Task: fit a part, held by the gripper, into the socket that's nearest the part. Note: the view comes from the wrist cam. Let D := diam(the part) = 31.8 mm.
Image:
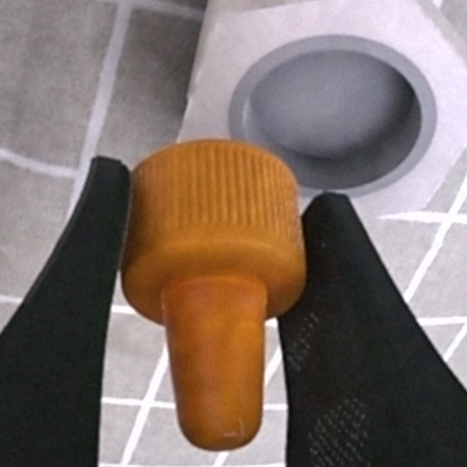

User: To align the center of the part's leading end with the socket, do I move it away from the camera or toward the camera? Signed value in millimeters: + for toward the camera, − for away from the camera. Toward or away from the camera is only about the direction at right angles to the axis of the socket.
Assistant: 1
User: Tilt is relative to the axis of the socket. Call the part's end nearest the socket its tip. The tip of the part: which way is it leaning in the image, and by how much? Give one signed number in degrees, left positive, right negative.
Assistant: 11°
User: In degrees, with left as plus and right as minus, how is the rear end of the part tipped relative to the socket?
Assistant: -11°
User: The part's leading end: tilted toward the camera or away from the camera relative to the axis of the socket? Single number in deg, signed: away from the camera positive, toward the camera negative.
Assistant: -3
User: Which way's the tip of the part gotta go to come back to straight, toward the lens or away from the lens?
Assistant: Away
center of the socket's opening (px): [332, 126]
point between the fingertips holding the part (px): [209, 216]
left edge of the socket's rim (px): [242, 117]
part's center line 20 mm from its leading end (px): [214, 294]
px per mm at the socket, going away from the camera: 3.8
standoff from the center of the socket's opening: 24 mm
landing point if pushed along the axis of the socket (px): [227, 119]
